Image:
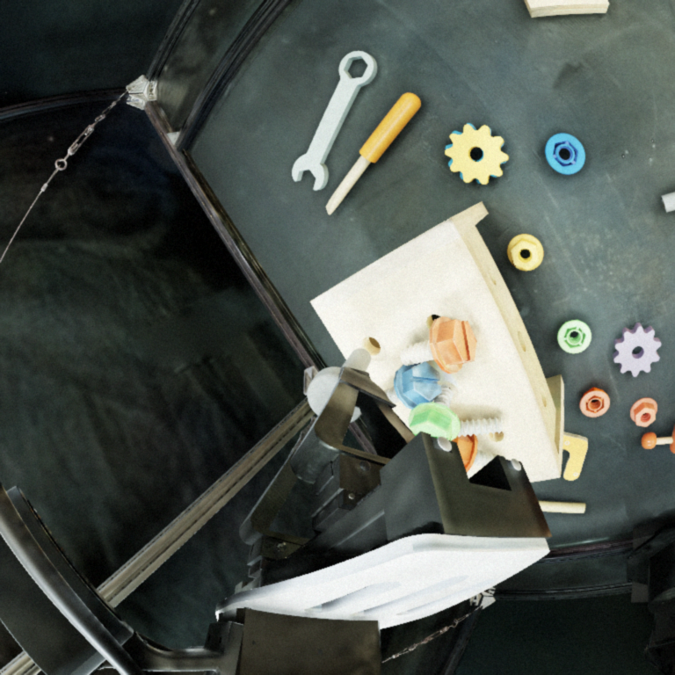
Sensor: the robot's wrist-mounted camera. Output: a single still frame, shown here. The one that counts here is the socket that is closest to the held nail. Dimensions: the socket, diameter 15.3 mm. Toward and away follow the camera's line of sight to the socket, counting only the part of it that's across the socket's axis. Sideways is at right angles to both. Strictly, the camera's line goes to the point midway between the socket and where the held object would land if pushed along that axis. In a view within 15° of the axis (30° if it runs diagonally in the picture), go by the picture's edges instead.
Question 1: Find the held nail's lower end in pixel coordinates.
(361,357)

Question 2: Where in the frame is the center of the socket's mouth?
(371,346)

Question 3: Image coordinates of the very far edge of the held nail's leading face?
(355,363)

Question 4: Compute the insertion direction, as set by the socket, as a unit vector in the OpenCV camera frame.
[0.53, -0.44, 0.73]

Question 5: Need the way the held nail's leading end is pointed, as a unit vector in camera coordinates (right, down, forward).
[0.33, -0.38, 0.86]

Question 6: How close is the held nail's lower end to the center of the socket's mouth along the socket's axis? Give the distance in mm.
20 mm

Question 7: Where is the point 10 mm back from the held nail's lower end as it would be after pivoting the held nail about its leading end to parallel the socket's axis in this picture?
(354,364)

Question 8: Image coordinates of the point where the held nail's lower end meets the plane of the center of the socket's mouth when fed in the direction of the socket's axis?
(374,343)

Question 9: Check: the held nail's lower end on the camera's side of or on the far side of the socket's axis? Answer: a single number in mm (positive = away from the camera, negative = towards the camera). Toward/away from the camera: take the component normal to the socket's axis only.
-4

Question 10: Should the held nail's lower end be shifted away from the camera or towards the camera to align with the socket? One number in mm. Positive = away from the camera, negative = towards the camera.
+4

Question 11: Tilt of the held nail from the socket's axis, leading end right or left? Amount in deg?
6.4 degrees left

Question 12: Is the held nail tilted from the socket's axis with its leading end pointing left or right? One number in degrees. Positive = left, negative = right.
+6.4

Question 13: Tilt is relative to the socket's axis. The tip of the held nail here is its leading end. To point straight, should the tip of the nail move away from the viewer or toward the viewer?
toward
